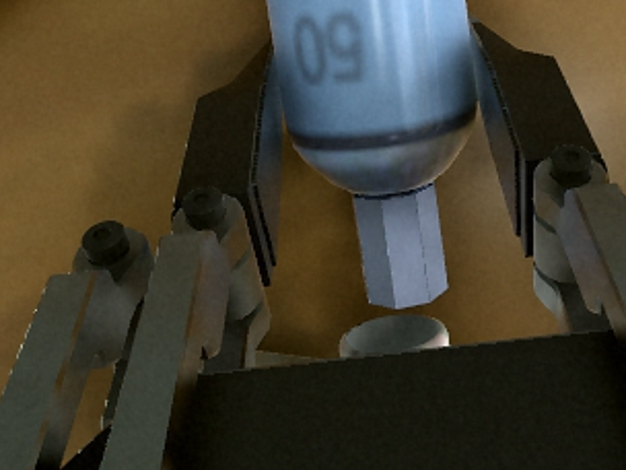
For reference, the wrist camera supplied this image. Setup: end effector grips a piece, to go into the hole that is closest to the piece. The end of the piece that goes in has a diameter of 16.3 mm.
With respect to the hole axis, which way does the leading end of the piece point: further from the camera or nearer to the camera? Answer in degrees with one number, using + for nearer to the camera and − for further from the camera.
-6
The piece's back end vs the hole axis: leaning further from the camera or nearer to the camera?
nearer
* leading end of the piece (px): (406, 288)
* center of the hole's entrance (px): (392, 332)
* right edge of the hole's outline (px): (438, 326)
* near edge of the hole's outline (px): (394, 351)
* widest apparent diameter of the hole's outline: 93 px
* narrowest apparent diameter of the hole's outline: 36 px
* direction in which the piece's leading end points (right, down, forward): [0.14, 0.98, 0.13]
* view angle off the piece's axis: 66°
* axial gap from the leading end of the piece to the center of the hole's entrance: 7.6 mm
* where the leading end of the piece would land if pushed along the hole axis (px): (410, 325)
